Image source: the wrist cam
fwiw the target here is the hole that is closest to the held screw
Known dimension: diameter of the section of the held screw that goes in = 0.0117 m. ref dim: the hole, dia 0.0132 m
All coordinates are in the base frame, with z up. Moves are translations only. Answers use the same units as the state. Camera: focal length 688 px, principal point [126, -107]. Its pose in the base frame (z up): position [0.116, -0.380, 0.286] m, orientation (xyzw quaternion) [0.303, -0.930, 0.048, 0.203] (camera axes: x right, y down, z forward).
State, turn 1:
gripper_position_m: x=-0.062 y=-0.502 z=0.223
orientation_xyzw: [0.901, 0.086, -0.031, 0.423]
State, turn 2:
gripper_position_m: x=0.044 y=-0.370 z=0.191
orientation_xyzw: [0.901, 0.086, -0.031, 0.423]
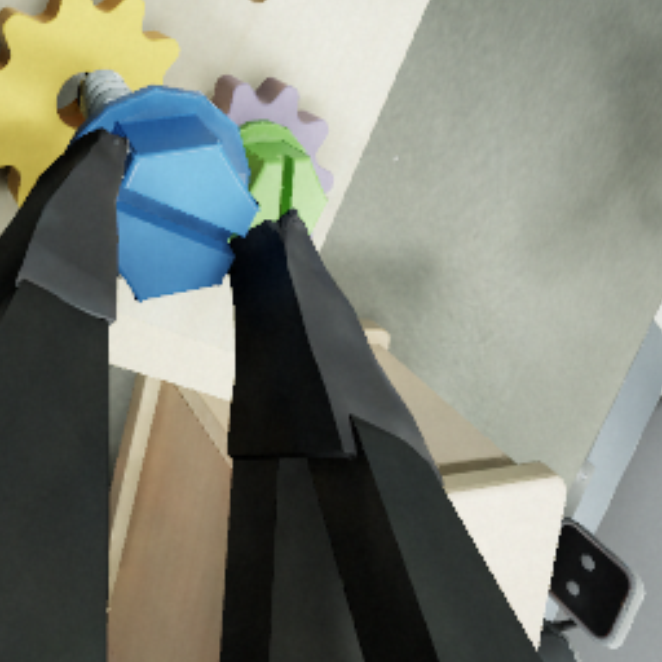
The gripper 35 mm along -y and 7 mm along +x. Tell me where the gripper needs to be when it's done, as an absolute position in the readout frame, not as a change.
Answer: x=0.051 y=-0.405 z=0.191
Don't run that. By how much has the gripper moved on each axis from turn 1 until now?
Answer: x=0.106 y=0.132 z=-0.032
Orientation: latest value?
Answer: [0.901, 0.086, -0.031, 0.423]
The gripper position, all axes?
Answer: x=0.044 y=-0.370 z=0.191
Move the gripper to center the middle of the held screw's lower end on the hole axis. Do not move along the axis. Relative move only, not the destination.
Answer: x=0.001 y=0.004 z=0.000
